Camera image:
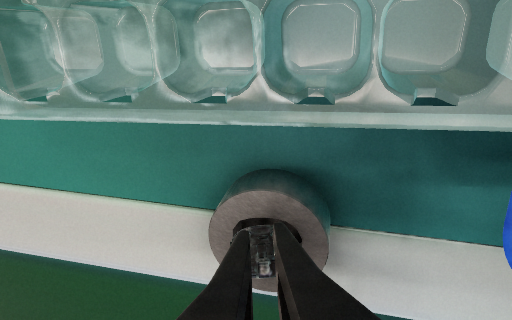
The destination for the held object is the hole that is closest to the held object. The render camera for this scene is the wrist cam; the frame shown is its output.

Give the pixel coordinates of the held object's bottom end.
(263, 251)
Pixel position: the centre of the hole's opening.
(266, 244)
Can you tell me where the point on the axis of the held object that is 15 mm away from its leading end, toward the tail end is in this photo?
(264, 274)
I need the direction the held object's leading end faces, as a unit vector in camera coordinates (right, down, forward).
[-0.02, -0.25, 0.97]
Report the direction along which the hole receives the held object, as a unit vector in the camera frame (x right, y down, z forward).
[0.21, -0.38, 0.90]
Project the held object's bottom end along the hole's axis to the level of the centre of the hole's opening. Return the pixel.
(265, 244)
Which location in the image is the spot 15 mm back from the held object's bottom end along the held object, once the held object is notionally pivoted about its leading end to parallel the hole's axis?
(254, 279)
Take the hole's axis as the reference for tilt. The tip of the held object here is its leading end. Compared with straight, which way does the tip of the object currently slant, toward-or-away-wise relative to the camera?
Away from the camera
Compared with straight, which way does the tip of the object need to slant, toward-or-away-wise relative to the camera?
Toward the camera
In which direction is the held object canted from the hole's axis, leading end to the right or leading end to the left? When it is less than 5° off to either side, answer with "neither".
left
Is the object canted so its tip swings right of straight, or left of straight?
Left
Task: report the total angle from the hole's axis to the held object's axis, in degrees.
16
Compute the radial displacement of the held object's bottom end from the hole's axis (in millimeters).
0.5
